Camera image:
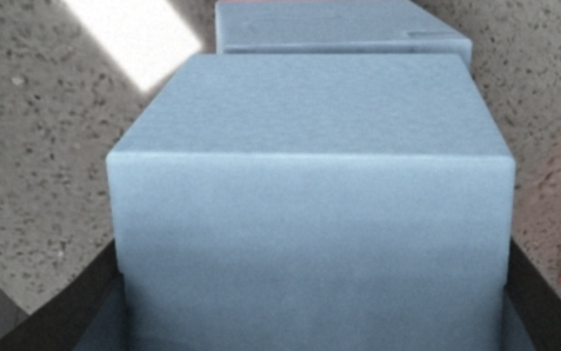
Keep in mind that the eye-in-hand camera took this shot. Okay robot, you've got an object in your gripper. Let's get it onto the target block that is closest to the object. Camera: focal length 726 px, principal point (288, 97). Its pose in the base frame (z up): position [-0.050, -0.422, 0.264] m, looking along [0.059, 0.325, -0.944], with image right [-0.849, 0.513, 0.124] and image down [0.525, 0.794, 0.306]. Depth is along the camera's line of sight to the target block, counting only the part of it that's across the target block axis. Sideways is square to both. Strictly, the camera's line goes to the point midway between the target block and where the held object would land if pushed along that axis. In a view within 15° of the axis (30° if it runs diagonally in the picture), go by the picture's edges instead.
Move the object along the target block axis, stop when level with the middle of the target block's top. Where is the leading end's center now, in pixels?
(316, 160)
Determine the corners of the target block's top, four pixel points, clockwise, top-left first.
(221, 44), (476, 38), (456, 258), (226, 272)
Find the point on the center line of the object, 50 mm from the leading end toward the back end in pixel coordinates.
(310, 317)
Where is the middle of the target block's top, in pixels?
(347, 159)
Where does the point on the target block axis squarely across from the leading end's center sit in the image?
(357, 178)
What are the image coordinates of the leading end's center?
(324, 179)
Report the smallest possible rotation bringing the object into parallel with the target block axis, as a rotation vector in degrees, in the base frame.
[-6, -11, 0]
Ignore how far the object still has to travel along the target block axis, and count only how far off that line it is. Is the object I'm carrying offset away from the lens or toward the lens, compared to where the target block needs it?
It's offset toward the lens.
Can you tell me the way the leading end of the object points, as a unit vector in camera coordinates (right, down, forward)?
[0.09, -0.31, 0.95]
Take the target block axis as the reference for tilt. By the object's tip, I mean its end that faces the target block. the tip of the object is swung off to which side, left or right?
right
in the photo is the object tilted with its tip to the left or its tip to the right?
right
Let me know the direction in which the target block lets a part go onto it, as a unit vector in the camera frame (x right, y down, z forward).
[-0.12, -0.31, 0.94]
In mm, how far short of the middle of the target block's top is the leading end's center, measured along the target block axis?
11 mm
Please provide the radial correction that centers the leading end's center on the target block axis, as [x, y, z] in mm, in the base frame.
[-6.2, 3.9, 0.0]
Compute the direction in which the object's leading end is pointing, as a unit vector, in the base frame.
[-0.18, 0.11, -0.98]
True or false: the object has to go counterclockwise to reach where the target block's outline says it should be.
False.
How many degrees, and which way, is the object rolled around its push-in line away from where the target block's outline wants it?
2° counterclockwise.
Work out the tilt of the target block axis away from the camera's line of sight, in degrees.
26 degrees
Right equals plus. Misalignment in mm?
-7 mm
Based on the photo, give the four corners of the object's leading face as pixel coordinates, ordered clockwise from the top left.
(189, 52), (461, 52), (448, 296), (205, 289)
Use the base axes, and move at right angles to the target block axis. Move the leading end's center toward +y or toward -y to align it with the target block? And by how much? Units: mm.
+y, 4 mm
